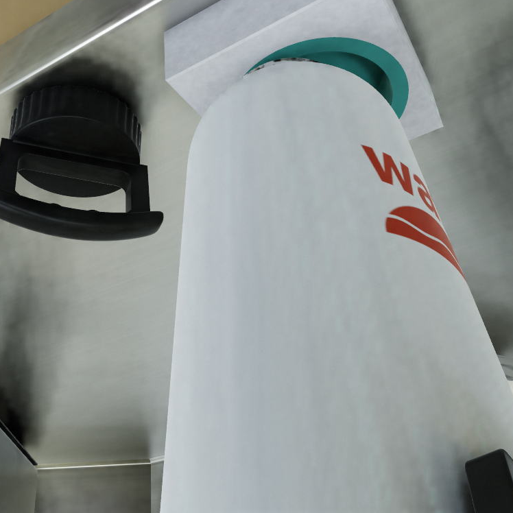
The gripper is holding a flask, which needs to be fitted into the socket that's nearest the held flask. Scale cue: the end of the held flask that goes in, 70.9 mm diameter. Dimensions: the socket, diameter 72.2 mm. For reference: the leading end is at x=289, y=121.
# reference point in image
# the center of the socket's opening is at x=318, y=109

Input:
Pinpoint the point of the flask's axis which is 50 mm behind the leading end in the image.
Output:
x=299, y=186

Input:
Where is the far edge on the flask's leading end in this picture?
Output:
x=300, y=176

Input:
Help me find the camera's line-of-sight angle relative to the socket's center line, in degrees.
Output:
48°

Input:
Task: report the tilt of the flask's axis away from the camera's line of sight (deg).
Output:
31°

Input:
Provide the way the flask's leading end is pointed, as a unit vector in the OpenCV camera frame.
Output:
[-0.04, -0.67, 0.74]

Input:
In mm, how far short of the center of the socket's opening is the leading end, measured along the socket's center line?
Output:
14 mm

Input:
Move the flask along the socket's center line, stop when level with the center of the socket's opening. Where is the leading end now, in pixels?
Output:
x=286, y=99

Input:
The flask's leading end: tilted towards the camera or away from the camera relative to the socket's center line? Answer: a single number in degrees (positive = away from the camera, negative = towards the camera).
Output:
18

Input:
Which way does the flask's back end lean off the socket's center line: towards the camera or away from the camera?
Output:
Towards

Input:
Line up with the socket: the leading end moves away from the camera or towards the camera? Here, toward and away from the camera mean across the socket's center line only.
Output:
Away

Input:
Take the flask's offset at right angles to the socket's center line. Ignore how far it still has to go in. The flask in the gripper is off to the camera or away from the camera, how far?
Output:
To the camera, 11 mm.

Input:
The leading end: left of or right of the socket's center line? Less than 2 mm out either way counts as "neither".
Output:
Left

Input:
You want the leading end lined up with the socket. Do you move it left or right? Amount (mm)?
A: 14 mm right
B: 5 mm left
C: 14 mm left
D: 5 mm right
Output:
A

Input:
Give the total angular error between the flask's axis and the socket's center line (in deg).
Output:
18°
